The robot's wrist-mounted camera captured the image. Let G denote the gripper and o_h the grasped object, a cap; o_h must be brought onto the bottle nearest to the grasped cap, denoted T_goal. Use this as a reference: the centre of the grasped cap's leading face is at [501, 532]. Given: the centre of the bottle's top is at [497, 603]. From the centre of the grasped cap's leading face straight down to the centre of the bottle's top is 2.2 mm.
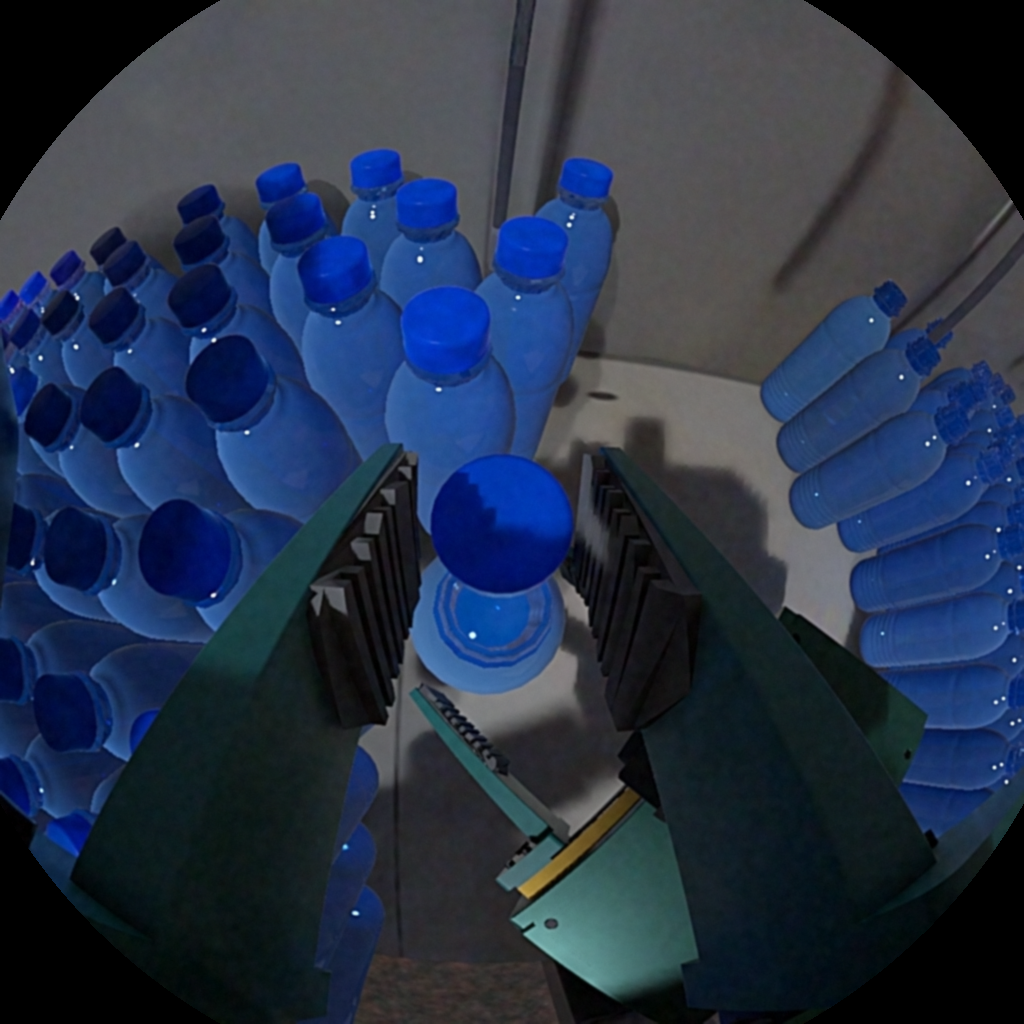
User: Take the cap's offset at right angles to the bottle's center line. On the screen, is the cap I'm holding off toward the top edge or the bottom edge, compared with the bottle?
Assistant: top

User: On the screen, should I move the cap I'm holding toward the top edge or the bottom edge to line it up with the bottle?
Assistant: bottom

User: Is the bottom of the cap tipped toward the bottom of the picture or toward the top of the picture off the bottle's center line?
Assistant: Up

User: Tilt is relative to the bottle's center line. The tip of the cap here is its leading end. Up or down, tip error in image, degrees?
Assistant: Up 4.2°
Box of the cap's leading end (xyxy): [437, 471, 566, 598]
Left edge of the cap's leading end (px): [436, 531]
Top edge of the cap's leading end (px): [502, 470]
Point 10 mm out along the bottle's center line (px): [501, 598]
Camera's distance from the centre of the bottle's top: 9.0 cm
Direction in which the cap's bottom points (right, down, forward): [-0.03, 0.23, 0.97]
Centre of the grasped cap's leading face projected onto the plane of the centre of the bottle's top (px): [500, 535]
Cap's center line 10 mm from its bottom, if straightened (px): [505, 520]
